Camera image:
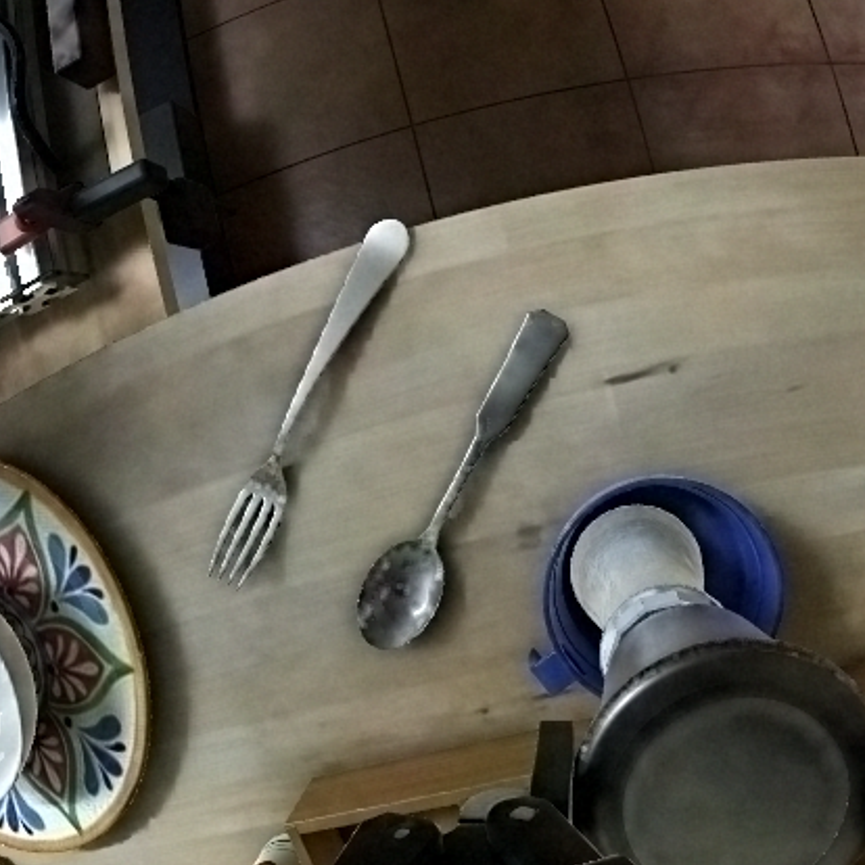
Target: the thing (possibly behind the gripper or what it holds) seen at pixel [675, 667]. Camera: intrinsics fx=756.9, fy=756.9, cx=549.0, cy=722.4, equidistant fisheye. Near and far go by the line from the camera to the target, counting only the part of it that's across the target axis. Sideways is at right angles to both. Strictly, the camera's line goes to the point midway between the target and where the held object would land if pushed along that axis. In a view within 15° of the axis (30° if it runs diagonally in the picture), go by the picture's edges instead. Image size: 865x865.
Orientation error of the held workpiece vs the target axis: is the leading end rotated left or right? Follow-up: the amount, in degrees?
0°

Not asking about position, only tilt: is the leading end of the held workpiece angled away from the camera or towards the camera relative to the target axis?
away

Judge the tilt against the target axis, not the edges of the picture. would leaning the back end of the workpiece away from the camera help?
yes

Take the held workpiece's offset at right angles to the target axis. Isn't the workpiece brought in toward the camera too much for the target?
Yes

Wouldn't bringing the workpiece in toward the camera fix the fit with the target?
No
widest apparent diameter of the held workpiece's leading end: 178 px
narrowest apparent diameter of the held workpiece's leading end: 166 px
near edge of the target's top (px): (649, 605)
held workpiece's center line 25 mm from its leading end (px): (708, 727)
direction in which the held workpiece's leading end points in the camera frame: [0.03, -0.39, 0.92]
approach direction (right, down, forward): [0.02, -0.41, 0.91]
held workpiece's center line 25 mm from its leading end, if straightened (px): (709, 730)
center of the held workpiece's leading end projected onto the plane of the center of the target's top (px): (673, 644)
